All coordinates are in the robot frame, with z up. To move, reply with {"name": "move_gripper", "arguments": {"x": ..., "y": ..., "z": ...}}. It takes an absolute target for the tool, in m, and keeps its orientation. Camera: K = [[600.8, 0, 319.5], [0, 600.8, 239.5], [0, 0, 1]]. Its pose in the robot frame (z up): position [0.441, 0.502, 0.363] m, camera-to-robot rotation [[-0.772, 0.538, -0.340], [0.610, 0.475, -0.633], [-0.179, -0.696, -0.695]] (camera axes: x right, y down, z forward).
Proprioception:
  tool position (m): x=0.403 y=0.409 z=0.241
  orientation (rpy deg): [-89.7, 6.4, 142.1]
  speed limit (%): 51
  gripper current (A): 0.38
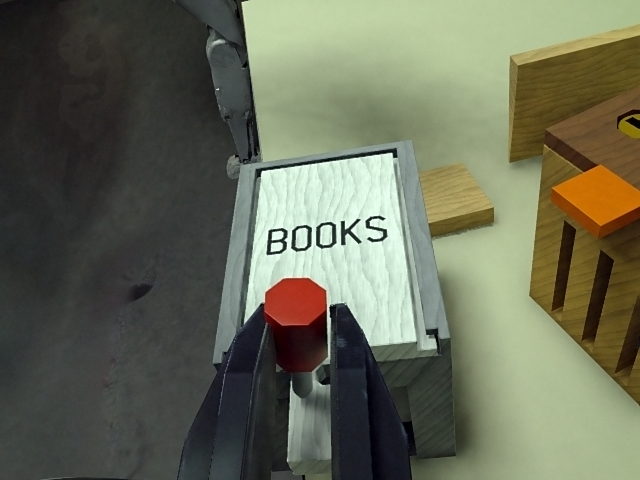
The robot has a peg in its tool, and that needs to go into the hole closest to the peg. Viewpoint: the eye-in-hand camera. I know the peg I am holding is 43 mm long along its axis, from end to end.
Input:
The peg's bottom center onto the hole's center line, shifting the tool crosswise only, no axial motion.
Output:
{"name": "move_gripper", "arguments": {"x": 0.393, "y": 0.407, "z": 0.241}}
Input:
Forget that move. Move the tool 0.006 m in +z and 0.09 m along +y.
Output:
{"name": "move_gripper", "arguments": {"x": 0.403, "y": 0.499, "z": 0.247}}
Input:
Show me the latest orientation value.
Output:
[-89.7, 6.4, 142.1]
